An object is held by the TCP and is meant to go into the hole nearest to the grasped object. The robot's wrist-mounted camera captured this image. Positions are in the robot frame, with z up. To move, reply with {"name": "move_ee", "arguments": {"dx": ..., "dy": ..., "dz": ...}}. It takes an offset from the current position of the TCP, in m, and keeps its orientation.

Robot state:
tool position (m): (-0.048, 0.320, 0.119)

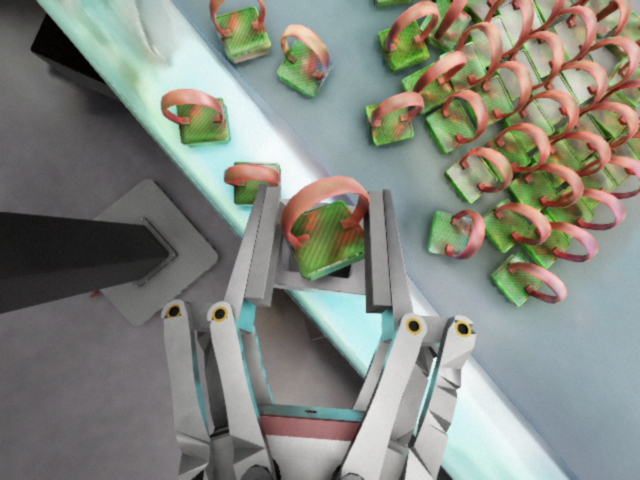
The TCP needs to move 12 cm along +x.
{"name": "move_ee", "arguments": {"dx": 0.120, "dy": 0.000, "dz": 0.000}}
